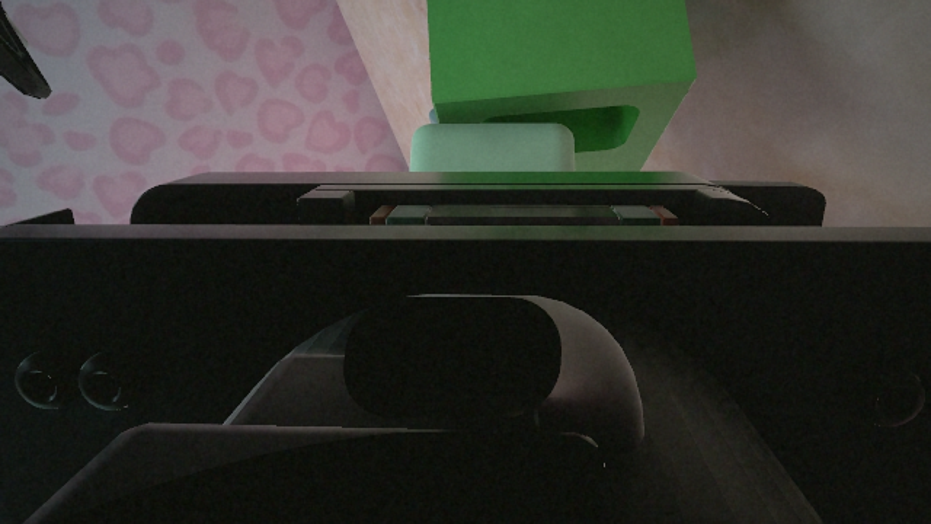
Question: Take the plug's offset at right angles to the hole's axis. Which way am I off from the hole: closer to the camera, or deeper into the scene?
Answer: Closer to the camera.
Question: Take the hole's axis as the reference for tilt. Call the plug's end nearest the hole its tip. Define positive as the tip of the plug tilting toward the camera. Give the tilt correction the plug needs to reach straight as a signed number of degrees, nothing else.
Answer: 7
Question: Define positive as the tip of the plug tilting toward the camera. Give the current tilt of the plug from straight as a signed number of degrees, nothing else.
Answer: -7
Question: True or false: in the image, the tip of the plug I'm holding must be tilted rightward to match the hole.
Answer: False
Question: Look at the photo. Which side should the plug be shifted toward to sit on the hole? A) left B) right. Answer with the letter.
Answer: B
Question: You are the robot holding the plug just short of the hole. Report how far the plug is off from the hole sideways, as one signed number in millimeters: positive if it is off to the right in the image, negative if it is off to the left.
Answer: -17.3 mm
